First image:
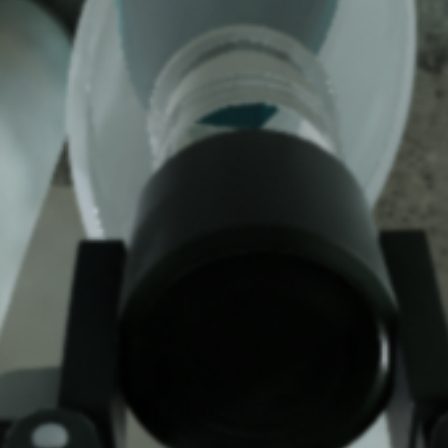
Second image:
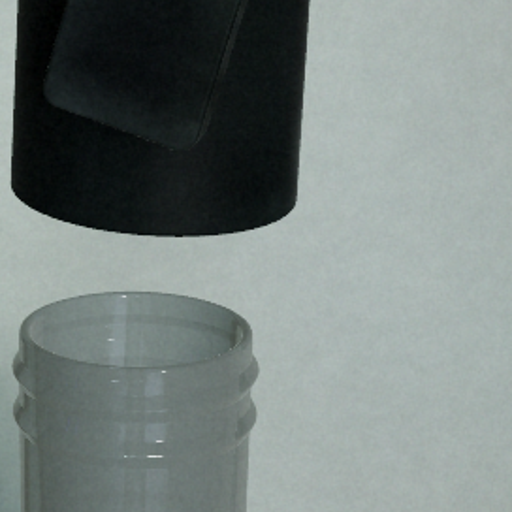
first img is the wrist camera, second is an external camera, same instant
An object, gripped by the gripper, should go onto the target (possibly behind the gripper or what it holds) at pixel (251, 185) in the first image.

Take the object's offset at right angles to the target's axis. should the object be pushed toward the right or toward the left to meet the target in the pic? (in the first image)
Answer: toward the right
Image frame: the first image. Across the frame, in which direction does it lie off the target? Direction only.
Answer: left
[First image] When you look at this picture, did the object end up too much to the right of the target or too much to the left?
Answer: left
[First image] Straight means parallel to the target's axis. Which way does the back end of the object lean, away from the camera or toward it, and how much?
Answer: Away from the camera, 3 degrees.
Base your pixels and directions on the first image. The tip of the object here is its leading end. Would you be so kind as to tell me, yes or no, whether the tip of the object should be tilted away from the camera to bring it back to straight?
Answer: Yes
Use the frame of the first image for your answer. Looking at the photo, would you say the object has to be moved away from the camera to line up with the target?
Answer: No
